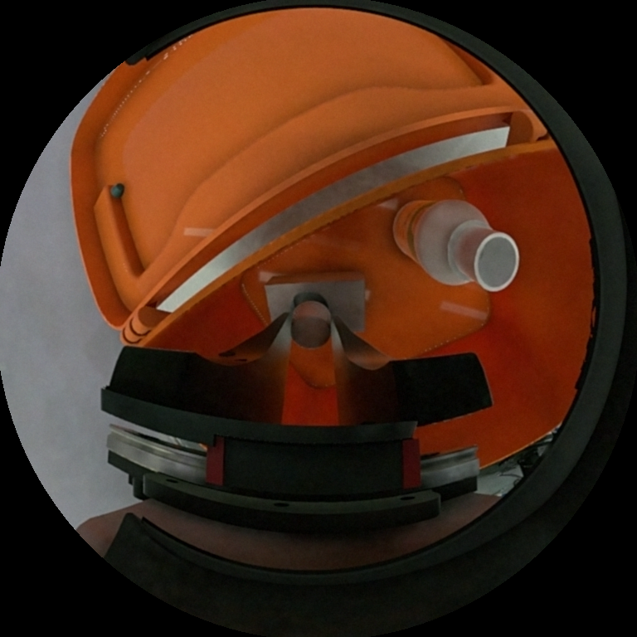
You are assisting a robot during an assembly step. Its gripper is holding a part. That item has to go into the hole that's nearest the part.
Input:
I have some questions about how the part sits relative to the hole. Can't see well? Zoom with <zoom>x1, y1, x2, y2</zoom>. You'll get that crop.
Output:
<zoom>240, 250, 340, 350</zoom>
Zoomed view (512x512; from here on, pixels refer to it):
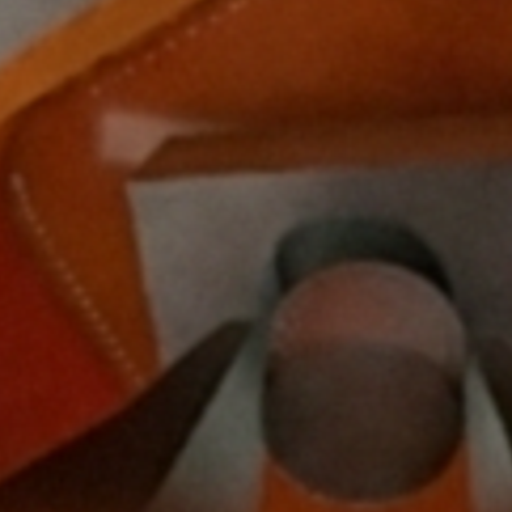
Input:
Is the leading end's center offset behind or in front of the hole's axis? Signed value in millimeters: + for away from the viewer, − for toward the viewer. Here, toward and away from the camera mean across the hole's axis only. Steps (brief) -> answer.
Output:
Leading end at x=366, y=350, hole at x=354, y=302
Gap along the axis ≈ 5.1 mm
Pushed straight in, it lands at x=371, y=333
Its miss has a component of 24.4 px away from the viewer
Scale that way ≈ 5.98 px/mm
Offset = 24.4 / 5.98 = 4.1 mm
Final answer: 4.1
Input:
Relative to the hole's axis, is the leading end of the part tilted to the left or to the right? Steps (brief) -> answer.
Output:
Leading end at x=366, y=350
20 mm back along its center line: x=360, y=426
If it were straight, that would be at x=344, y=423
The difference has a component of 16.1 px to the right
At about 7.74 px/mm, that's 16.1 / 7.74 = 2.1 mm
Its back end leans asin(2.1 / 20) = 6° that way, so its leading end points to the left
Final answer: Left
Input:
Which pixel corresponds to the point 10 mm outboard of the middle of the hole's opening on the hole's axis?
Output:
x=343, y=334
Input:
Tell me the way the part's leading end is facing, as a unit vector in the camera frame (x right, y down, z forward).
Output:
[0.01, -0.49, 0.87]
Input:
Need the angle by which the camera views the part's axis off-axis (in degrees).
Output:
30°
